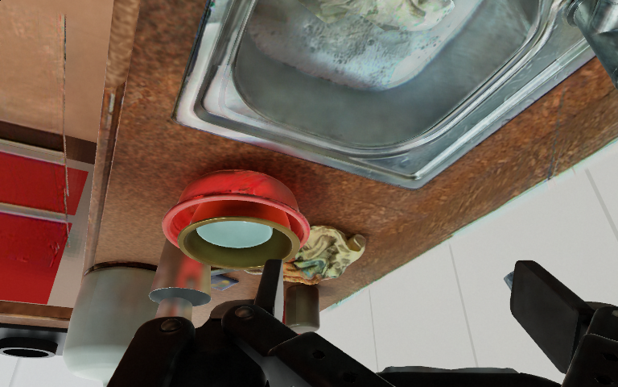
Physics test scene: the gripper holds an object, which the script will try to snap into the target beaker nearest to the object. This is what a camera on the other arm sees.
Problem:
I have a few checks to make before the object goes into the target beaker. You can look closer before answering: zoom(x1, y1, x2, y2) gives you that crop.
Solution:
zoom(100, 240, 240, 380)
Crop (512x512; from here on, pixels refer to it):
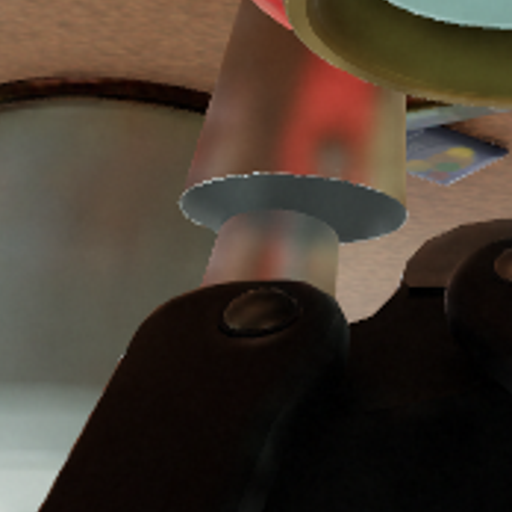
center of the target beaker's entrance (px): [295, 211]
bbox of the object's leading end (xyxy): [224, 206, 338, 255]
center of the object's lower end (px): [281, 231]
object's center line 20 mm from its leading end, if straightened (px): [275, 271]
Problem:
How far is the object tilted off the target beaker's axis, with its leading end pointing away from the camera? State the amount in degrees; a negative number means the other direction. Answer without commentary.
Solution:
+7.2
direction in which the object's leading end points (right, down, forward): [-0.01, -0.77, 0.64]
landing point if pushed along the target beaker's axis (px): [284, 211]
